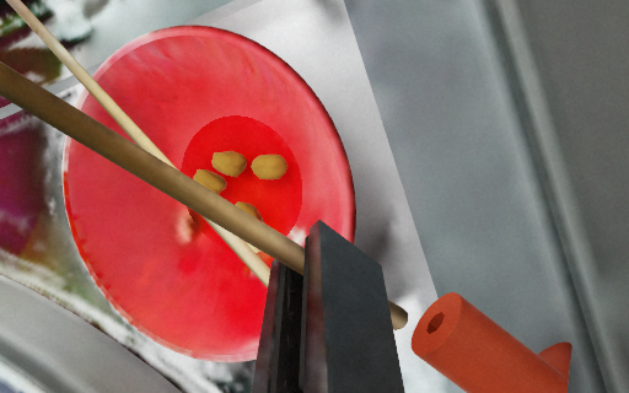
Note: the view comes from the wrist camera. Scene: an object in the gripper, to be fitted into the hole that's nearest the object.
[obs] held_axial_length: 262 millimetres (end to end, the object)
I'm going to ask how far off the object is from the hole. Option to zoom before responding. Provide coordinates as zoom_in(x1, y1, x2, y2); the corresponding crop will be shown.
zoom_in(340, 263, 470, 393)
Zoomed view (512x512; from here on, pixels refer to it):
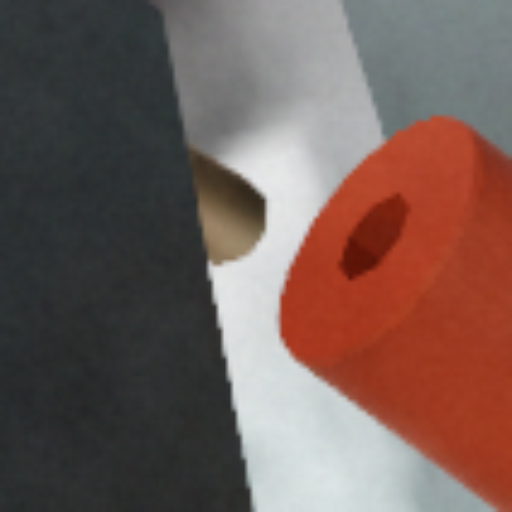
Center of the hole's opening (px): [374, 236]
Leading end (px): [244, 230]
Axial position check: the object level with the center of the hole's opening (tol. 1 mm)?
No
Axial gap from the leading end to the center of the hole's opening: 10.2 mm
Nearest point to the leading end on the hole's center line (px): [271, 158]
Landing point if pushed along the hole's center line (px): [348, 308]
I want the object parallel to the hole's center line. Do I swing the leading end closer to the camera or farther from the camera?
Closer
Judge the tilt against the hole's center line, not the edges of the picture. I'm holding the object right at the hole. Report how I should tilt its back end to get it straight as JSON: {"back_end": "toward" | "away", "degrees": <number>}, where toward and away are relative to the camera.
{"back_end": "away", "degrees": 17}
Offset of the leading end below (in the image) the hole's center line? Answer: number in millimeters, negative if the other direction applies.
5.5
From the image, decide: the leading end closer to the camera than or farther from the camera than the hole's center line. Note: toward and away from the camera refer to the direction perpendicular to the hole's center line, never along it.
Closer
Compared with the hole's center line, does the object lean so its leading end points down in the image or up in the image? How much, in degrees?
Up, 4 deg
